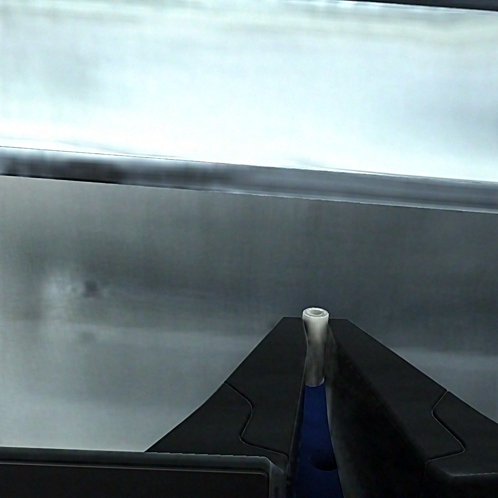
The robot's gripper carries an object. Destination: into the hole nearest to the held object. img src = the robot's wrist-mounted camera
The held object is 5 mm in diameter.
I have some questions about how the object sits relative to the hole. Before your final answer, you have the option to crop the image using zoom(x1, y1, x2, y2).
zoom(180, 250, 420, 490)
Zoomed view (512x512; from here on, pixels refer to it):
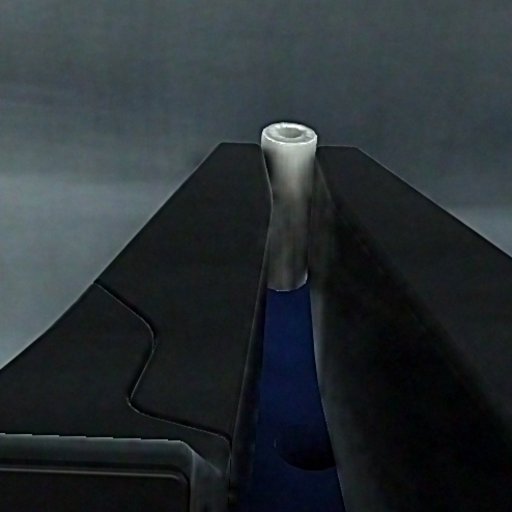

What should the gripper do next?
Shift the object 3.8 mm right and 2.4 mm toward the camera. Then guide it straight in.

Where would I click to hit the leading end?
(280, 277)

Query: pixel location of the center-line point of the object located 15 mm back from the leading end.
(289, 133)

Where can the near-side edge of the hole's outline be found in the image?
(308, 470)

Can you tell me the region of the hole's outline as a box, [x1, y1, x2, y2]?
[273, 423, 345, 470]

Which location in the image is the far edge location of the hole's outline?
(310, 423)

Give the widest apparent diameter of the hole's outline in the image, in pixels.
71 px

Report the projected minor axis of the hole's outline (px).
46 px

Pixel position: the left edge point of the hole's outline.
(273, 442)

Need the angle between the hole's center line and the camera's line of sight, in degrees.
52°

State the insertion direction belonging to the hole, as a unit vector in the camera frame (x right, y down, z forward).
[-0.02, 0.95, 0.30]

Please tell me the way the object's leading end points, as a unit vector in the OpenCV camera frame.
[-0.02, 0.95, 0.31]

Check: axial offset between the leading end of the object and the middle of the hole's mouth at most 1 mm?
No

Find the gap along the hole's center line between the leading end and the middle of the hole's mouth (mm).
16.6 mm

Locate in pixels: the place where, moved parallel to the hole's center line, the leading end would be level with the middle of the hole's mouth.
(271, 425)
